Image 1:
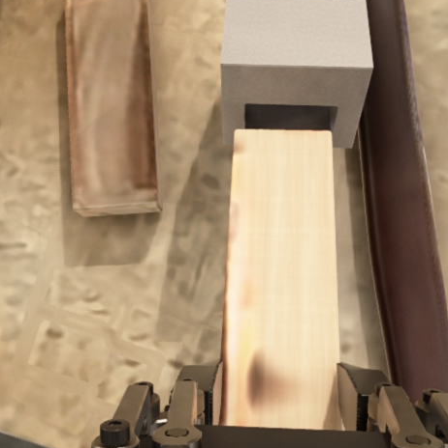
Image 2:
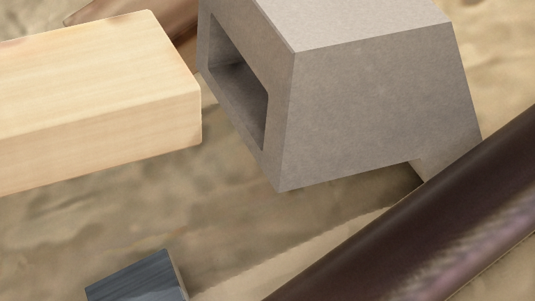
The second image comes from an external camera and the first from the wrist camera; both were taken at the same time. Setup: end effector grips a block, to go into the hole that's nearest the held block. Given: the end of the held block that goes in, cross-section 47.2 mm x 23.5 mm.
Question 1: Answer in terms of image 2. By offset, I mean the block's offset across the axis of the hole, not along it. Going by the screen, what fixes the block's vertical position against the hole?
Bring it lower
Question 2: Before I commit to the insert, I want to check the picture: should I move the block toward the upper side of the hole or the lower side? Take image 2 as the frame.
Move it toward the lower side in the picture.
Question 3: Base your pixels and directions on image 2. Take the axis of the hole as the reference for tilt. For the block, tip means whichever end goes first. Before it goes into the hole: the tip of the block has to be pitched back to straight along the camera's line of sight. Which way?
Away from the lens
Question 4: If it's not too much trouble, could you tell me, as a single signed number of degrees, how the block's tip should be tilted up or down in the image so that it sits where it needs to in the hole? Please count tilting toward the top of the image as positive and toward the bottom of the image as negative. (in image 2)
-2°
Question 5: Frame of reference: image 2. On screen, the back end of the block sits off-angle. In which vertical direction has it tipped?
Down
